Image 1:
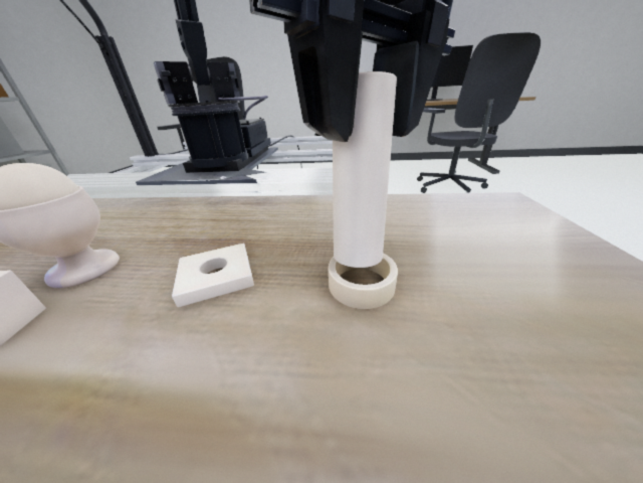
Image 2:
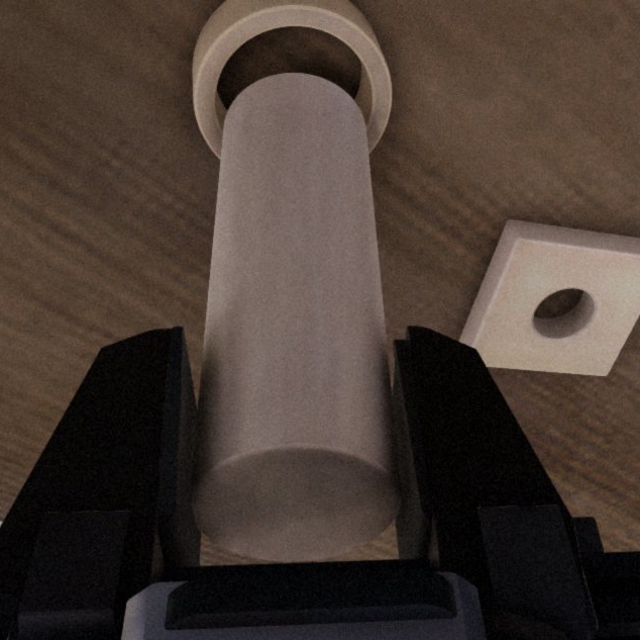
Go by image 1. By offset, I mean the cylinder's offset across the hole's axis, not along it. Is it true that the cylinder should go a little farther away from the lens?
No
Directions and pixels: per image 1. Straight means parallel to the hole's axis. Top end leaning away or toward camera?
away
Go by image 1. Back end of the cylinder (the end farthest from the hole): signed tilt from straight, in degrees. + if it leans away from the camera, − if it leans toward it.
8.2°
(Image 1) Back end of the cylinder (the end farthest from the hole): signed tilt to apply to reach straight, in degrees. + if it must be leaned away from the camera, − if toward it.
-8.2°
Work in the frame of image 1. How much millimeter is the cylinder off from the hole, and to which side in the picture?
3.0 mm to the left
